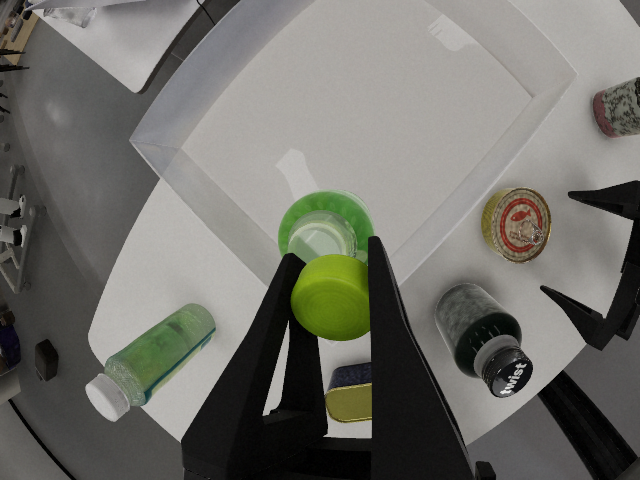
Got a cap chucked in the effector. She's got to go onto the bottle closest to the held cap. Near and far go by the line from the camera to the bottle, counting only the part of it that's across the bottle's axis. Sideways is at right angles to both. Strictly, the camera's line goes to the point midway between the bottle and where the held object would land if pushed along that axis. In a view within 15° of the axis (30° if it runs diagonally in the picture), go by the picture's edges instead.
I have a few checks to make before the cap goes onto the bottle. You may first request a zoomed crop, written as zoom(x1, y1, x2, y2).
zoom(230, 190, 450, 410)
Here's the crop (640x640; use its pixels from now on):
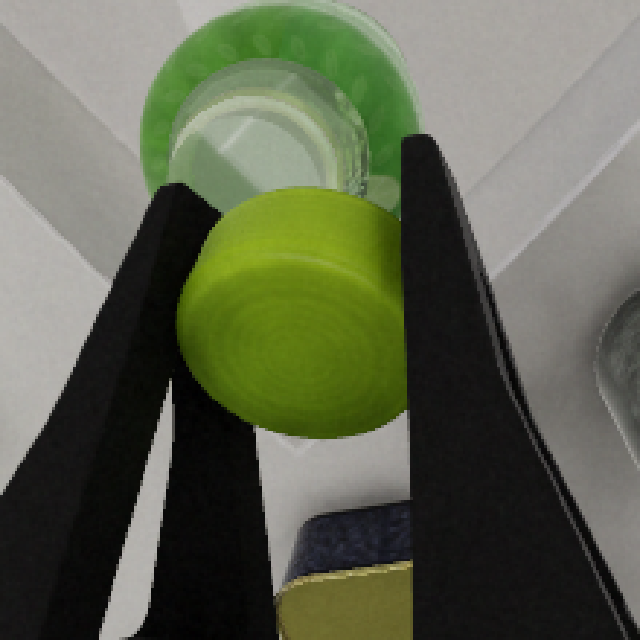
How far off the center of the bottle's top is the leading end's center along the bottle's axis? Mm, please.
31 mm
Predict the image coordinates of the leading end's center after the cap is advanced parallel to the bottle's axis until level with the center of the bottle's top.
(333, 224)
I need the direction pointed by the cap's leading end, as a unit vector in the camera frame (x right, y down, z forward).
[0.24, -0.46, 0.86]
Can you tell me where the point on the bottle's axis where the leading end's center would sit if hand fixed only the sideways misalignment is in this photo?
(198, 254)
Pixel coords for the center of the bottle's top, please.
(242, 195)
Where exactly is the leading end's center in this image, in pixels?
(317, 292)
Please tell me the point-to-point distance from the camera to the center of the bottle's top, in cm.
12.9 cm
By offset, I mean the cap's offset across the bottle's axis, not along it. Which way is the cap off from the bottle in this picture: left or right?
right
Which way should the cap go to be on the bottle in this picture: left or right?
left
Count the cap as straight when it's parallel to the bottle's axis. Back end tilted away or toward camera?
away
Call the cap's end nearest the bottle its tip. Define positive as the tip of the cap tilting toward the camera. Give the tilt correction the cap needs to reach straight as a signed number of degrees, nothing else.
-19
